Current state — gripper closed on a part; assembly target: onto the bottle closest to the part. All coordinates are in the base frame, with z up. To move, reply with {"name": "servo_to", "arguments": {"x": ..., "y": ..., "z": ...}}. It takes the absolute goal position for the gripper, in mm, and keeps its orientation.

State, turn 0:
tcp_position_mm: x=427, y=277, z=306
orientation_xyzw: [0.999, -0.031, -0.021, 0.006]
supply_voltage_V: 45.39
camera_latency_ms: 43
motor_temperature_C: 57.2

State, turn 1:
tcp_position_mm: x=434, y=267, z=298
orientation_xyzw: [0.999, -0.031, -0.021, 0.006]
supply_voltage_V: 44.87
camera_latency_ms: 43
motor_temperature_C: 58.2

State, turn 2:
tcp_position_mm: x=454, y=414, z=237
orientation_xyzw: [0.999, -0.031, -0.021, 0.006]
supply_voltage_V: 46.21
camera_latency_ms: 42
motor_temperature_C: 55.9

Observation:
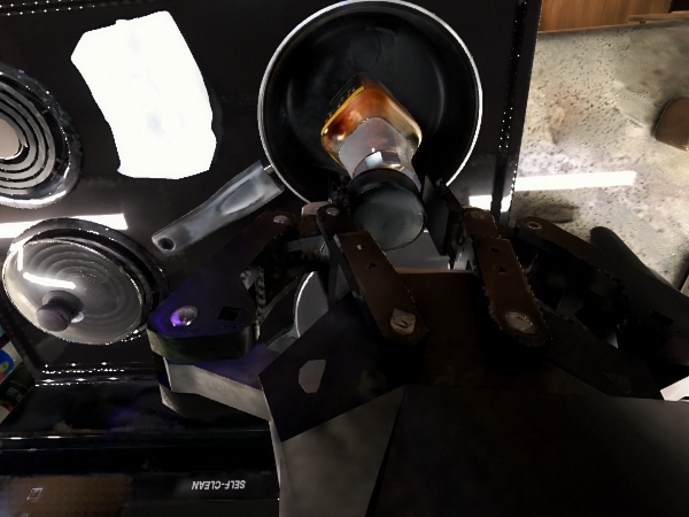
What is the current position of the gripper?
x=454, y=414, z=237
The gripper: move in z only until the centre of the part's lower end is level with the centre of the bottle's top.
{"name": "servo_to", "arguments": {"x": 454, "y": 414, "z": 231}}
